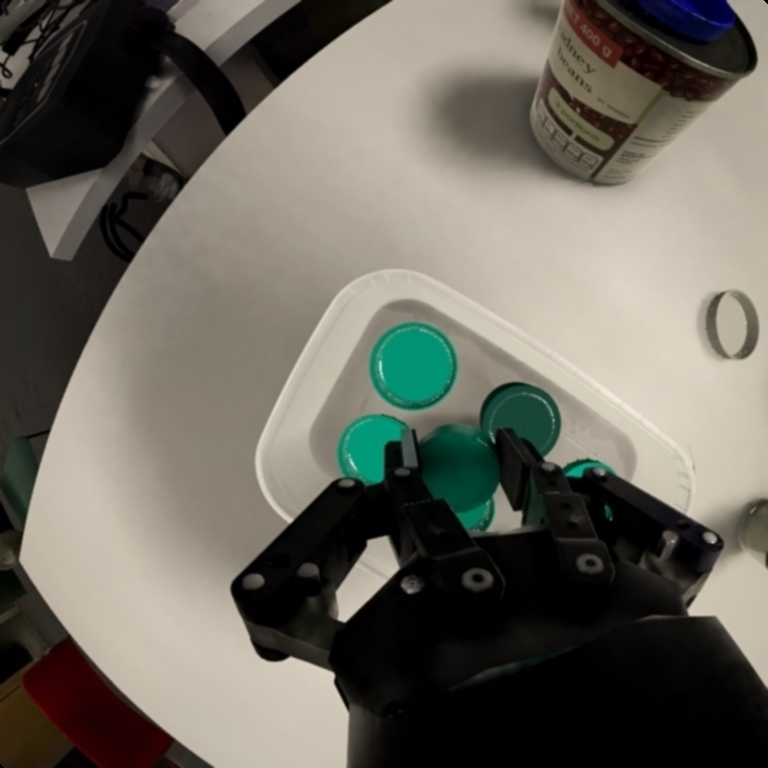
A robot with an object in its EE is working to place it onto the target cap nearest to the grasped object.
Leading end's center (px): (455, 465)
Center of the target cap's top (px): (454, 511)
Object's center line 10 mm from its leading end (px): (455, 475)
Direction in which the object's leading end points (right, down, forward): [0.19, -0.23, 0.95]
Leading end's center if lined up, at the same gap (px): (454, 515)
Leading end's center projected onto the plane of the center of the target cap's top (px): (455, 462)
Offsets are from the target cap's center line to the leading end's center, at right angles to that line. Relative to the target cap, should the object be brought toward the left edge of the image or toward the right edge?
It should be brought toward the left edge.
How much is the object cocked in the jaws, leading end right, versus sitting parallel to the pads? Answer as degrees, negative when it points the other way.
11
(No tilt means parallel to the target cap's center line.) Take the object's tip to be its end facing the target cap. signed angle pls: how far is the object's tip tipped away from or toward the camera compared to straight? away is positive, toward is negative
-8°
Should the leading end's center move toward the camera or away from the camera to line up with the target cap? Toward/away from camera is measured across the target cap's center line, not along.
Away
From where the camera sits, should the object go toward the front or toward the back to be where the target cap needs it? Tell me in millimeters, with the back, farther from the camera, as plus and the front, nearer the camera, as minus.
+26 mm
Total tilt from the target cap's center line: 8 degrees
